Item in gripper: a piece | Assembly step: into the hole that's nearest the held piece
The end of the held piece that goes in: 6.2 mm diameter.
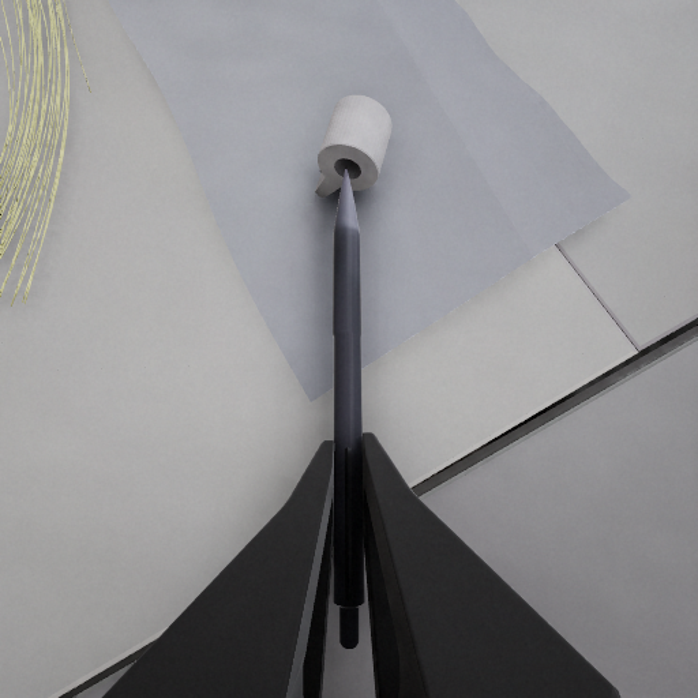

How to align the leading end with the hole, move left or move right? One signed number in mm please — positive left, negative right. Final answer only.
-0.5

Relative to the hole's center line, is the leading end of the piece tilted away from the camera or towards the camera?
Away

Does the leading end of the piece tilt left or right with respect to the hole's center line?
Left

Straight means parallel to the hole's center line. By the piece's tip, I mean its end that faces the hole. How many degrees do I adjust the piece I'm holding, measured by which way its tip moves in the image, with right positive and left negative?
14.8°

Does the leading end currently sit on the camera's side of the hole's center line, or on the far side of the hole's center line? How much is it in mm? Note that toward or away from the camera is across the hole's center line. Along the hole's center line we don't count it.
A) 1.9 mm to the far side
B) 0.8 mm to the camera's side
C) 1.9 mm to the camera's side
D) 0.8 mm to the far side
C
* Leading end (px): (346, 169)
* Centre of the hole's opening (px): (347, 169)
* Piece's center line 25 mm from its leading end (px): (346, 233)
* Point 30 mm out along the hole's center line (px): (324, 242)
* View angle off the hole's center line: 51.6°
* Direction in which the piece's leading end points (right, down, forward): [-0.01, -0.96, 0.27]
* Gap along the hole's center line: 1.9 mm
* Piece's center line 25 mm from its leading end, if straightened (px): (326, 231)
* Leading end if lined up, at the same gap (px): (346, 173)
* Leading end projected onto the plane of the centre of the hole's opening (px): (347, 165)
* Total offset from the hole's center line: 2.0 mm
